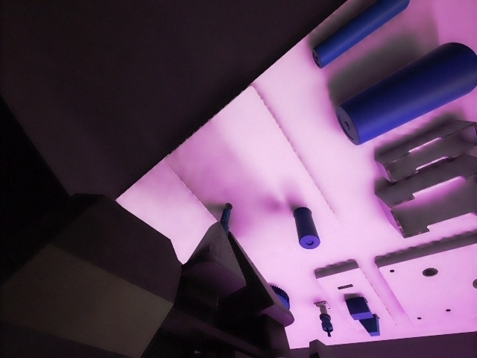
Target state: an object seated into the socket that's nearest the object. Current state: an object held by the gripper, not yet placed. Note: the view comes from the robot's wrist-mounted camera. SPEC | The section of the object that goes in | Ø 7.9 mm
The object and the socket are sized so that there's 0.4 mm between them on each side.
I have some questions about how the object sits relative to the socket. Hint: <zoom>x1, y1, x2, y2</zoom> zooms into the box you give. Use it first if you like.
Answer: <zoom>160, 160, 260, 260</zoom>
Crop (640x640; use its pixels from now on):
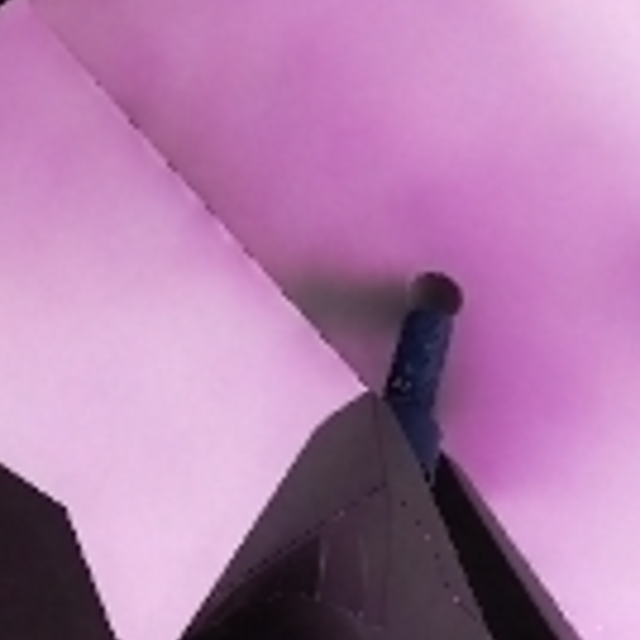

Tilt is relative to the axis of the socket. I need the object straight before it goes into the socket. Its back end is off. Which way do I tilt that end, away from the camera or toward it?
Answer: Toward the camera.

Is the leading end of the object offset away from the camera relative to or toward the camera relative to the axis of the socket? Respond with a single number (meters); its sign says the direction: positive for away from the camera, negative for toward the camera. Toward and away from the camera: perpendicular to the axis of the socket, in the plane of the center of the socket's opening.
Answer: 0.0034

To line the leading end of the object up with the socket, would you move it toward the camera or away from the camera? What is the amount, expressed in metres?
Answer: Toward, 0.0034 m

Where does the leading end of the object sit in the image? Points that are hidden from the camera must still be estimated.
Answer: (428, 322)

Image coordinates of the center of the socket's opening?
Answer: (434, 296)

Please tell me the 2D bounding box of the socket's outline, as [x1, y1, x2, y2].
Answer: [408, 273, 461, 319]

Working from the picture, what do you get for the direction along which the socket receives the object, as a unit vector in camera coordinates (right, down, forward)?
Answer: [0.18, -0.43, 0.89]

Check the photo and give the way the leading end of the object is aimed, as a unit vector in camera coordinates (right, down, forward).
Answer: [0.15, -0.62, 0.77]

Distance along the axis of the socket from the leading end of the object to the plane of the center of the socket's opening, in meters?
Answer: 0.0025 m

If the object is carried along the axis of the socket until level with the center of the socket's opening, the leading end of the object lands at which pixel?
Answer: (432, 313)
